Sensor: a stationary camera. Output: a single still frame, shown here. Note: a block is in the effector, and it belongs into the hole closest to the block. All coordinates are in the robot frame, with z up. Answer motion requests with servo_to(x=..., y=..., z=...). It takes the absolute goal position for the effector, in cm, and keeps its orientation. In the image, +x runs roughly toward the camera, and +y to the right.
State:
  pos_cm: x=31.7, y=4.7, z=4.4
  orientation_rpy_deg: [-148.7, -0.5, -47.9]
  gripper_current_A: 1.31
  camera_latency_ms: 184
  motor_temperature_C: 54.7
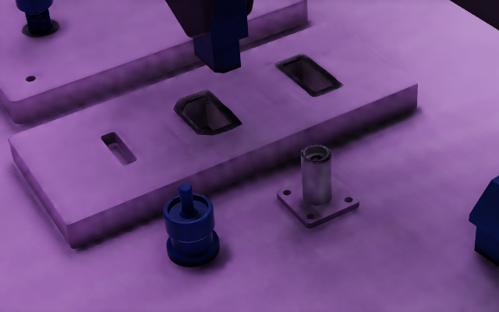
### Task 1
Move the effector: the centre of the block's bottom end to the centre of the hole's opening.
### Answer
servo_to(x=32.3, y=4.2, z=2.8)
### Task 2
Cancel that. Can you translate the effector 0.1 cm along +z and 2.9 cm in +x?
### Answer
servo_to(x=34.6, y=4.7, z=4.5)
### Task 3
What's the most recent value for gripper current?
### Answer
1.31 A
